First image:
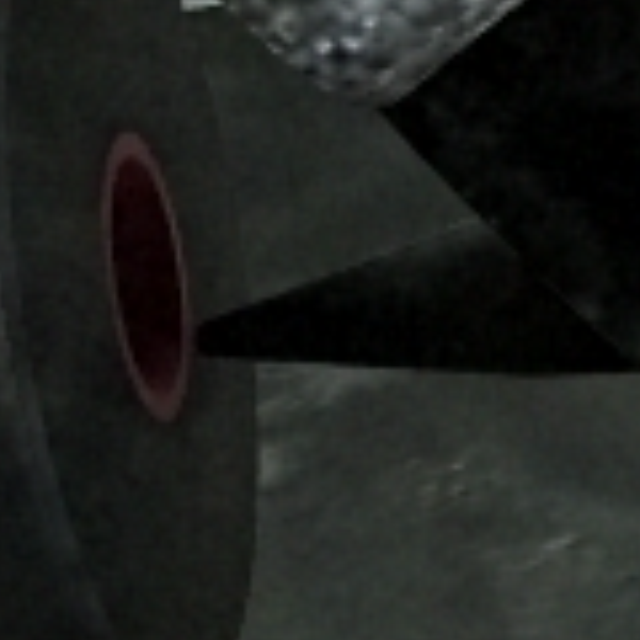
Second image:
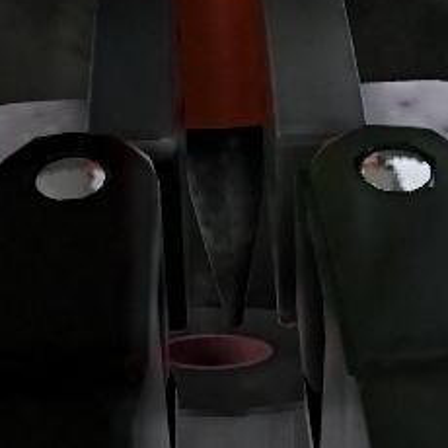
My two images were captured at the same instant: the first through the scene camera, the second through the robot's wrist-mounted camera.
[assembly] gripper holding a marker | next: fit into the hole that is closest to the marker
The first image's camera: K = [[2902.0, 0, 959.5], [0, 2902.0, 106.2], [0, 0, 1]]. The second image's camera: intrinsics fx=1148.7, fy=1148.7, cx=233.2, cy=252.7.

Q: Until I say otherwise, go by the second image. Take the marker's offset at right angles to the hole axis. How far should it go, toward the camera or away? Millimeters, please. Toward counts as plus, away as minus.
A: +2 mm
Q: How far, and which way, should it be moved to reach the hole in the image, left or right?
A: 3 mm left
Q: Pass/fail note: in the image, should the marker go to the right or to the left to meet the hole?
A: To the left
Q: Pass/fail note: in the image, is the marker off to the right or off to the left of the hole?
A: Off to the right
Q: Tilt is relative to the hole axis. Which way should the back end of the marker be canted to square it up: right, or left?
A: It should be canted right.
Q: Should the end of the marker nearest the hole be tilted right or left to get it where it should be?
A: left
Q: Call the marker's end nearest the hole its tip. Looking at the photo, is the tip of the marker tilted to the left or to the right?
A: To the right.
